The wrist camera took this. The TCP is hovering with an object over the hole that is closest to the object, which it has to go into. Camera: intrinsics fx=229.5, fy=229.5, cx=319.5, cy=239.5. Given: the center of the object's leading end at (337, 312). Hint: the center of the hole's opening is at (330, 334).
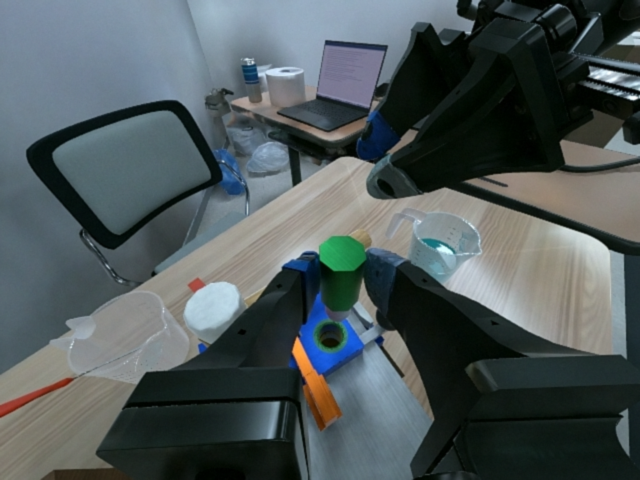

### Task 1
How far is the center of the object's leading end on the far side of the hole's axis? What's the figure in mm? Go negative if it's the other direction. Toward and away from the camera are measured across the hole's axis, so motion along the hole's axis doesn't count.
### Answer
3
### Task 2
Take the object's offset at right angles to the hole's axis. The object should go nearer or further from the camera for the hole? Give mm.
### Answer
Nearer, 3 mm.
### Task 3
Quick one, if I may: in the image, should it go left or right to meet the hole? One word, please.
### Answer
left
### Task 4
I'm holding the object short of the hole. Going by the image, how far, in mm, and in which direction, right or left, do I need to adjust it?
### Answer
5 mm, left
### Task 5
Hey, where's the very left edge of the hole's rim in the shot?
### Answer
(317, 334)
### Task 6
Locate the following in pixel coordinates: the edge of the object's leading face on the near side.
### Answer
(337, 322)
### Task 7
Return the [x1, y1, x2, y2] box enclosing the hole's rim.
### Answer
[317, 322, 343, 348]
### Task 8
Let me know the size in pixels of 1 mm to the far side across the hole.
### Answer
1.3
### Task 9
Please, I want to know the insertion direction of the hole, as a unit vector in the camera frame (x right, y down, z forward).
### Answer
[0.03, 0.69, 0.72]
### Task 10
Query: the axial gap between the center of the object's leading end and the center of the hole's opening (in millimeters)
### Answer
33
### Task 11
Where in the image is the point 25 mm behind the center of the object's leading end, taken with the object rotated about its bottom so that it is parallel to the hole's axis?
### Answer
(338, 292)
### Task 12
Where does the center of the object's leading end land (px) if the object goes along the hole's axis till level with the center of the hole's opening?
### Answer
(336, 331)
